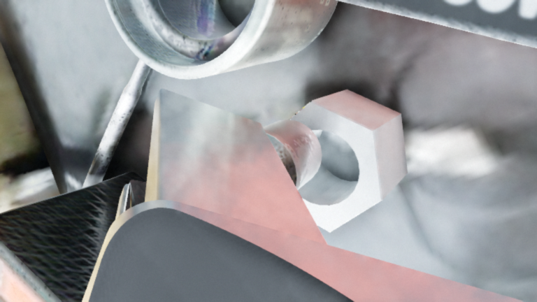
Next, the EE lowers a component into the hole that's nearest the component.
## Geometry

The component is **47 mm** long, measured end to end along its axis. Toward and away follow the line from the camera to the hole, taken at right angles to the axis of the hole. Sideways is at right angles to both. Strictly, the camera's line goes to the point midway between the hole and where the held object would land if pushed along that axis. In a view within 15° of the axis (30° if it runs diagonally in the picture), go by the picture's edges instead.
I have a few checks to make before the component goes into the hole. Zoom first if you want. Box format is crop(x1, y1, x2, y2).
crop(180, 50, 390, 260)
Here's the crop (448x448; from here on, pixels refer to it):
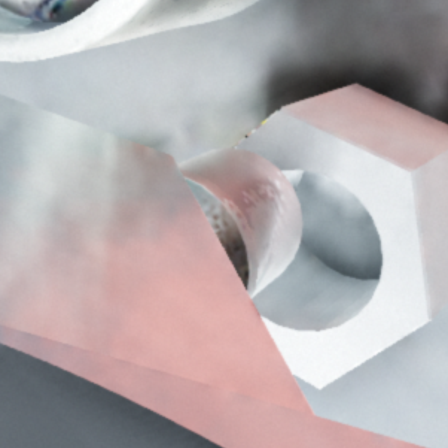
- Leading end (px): [232, 219]
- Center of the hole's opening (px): [299, 252]
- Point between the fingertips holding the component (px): [22, 241]
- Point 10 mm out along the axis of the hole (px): [271, 270]
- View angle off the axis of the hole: 26°
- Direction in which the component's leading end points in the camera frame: [0.40, -0.20, 0.90]
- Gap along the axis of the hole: 10.7 mm
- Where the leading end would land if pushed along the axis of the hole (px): [264, 203]
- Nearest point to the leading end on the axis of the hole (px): [268, 271]

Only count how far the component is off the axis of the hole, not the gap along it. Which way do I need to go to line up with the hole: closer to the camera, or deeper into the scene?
Closer to the camera.

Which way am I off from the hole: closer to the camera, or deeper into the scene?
Deeper into the scene.
